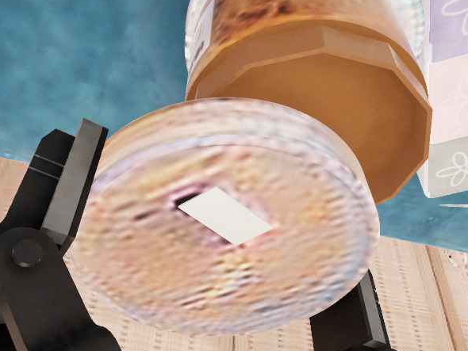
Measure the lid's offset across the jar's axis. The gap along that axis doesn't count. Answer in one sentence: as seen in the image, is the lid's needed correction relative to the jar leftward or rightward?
Its needed correction is rightward.

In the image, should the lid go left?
No

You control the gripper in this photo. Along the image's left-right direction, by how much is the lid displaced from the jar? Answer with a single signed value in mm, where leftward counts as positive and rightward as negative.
+25.4 mm

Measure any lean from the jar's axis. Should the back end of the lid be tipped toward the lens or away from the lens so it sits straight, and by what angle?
Away from the lens, 6°

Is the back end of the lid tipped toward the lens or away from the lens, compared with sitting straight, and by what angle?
Toward the lens, 6°

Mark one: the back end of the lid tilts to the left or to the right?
right

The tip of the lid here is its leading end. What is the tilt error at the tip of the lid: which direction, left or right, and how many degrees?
Left, 4°

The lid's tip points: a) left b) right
a

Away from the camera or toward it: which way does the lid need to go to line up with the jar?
toward

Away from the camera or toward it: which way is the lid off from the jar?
away

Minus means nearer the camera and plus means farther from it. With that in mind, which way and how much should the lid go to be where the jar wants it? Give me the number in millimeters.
-4.3 mm
